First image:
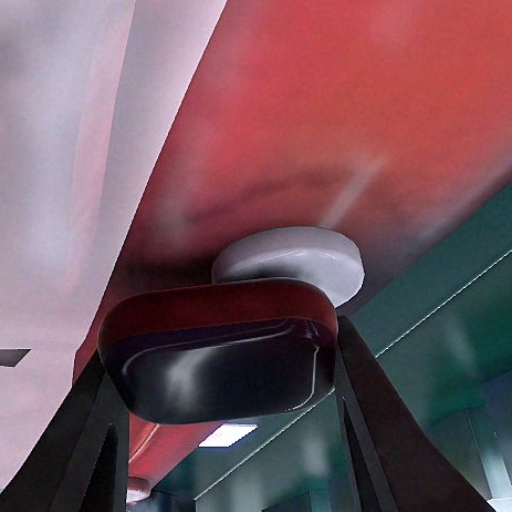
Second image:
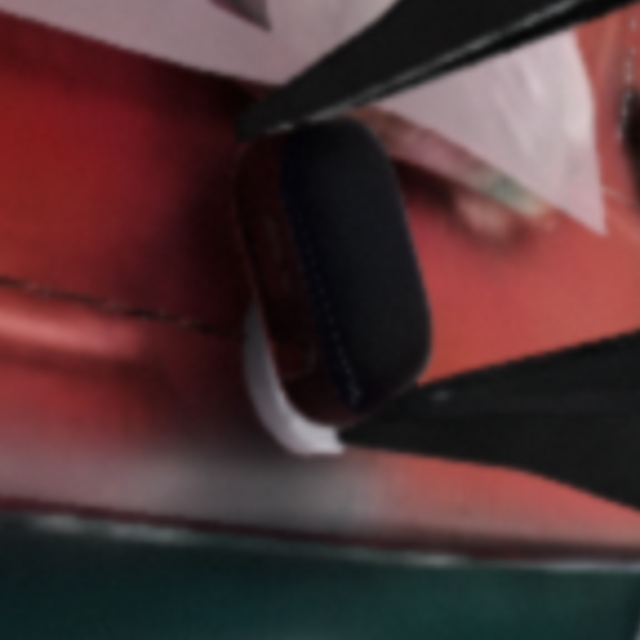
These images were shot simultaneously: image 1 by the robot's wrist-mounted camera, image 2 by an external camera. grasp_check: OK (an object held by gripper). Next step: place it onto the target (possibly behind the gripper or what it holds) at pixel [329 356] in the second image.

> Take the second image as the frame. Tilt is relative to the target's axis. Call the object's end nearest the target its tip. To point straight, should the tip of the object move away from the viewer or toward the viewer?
away
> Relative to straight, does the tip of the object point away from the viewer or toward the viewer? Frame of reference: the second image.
toward
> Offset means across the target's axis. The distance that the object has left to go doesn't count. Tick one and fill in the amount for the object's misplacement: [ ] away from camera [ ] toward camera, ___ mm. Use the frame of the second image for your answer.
Toward camera, 7.9 mm
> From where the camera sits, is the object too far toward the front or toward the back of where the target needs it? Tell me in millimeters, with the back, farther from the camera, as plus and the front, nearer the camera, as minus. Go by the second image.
-7.9 mm
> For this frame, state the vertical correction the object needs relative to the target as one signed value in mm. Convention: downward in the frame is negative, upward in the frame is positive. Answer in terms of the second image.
-13.2 mm
